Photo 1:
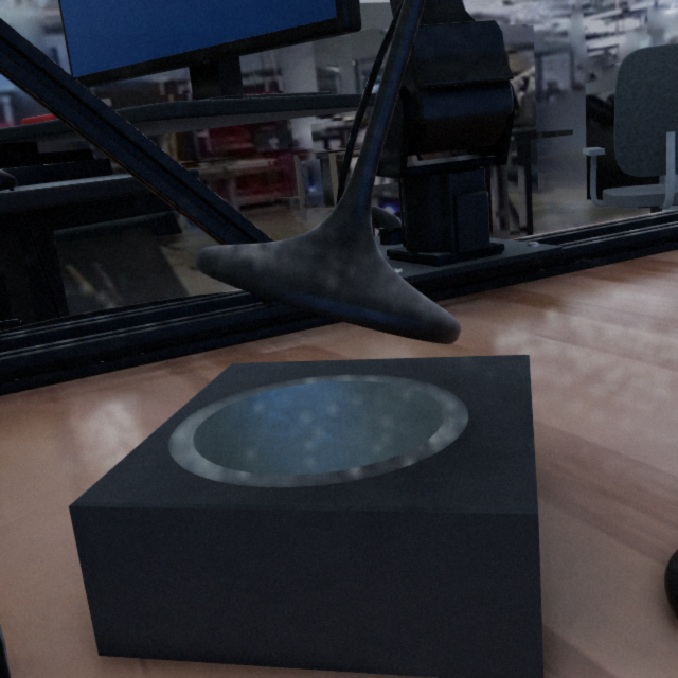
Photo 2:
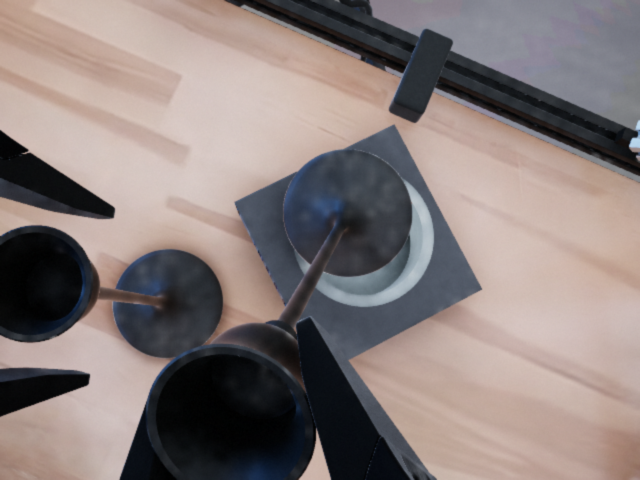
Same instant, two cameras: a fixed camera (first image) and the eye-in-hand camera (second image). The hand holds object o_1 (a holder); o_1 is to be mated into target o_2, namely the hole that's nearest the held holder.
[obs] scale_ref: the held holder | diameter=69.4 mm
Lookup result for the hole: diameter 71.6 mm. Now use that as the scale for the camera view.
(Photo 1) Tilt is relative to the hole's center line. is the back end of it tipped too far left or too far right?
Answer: right
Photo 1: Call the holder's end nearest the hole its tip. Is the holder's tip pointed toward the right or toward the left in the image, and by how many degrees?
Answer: Toward the left, 22°
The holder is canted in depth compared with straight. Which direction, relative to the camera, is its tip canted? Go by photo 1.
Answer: Toward the camera
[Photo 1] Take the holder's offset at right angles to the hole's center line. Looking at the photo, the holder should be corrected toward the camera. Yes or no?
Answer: No
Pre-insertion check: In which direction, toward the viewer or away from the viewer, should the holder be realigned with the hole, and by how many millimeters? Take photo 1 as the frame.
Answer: Away from the viewer, 14 mm
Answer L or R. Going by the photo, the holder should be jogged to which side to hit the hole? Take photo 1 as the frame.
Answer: L
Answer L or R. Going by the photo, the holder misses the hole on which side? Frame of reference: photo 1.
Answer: R
